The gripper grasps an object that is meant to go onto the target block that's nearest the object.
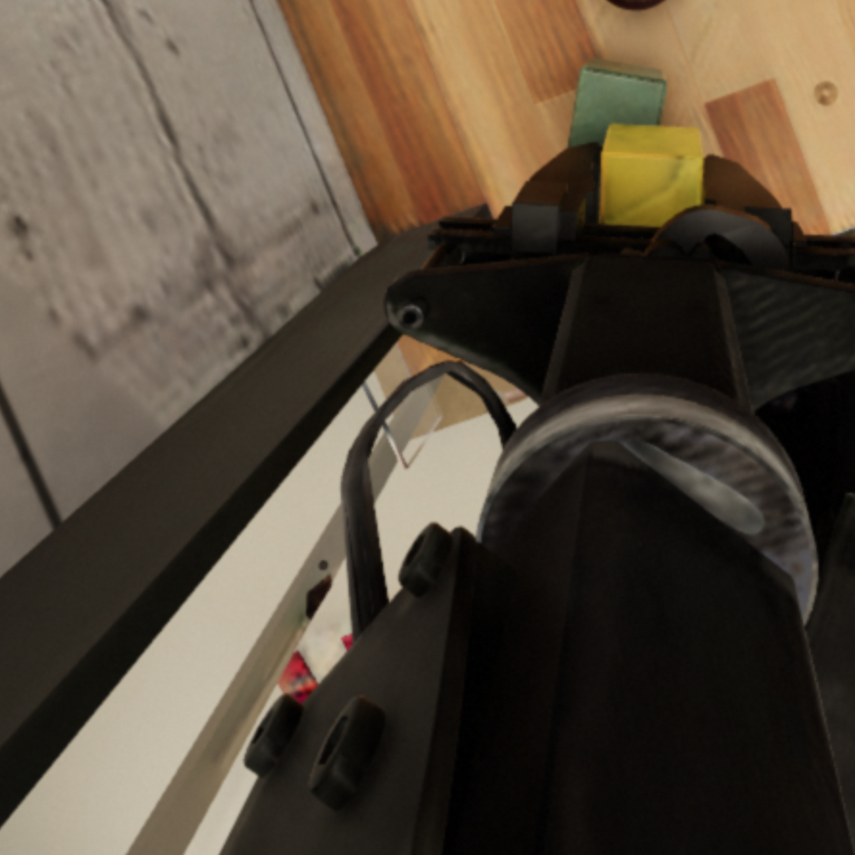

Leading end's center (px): [652, 168]
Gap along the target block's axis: 4.8 mm
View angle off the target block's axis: 18°
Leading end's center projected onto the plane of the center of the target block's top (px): [652, 164]

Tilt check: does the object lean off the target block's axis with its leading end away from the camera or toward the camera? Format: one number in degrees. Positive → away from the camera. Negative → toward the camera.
-3

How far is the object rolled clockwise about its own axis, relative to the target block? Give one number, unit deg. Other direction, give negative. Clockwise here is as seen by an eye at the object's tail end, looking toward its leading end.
-7

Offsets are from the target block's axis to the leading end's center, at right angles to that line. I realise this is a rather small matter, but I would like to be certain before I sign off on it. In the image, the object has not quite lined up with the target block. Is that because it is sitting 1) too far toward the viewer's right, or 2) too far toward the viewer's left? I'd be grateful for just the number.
1

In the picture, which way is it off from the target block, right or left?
right
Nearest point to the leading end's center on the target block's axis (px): [607, 168]
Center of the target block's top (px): [608, 164]

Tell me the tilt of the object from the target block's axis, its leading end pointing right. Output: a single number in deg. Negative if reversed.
0
